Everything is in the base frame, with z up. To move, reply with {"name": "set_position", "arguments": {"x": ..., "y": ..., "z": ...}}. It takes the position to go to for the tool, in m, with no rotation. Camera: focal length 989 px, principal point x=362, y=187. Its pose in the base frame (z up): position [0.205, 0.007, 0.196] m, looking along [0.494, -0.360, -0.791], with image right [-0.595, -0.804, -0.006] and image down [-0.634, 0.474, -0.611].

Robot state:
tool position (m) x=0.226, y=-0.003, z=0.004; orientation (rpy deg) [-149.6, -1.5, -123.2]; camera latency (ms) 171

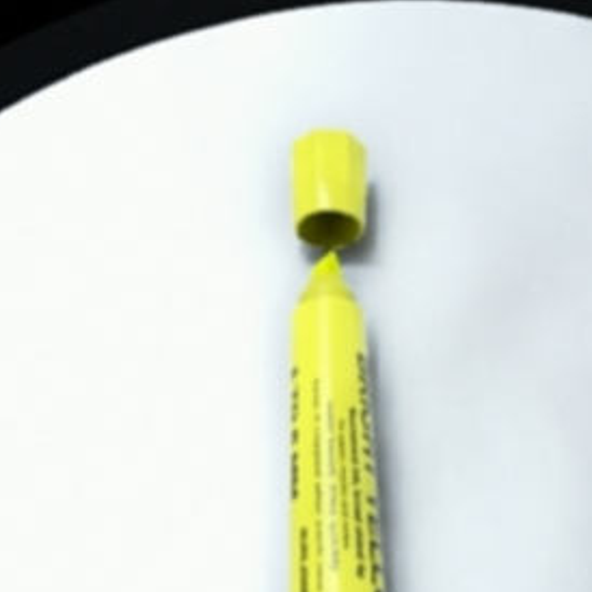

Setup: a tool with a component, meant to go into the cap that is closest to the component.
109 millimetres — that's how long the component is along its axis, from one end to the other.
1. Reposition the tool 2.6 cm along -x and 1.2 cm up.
{"name": "set_position", "arguments": {"x": 0.200, "y": -0.003, "z": 0.016}}
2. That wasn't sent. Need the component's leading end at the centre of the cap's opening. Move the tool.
{"name": "set_position", "arguments": {"x": 0.231, "y": -0.007, "z": 0.004}}
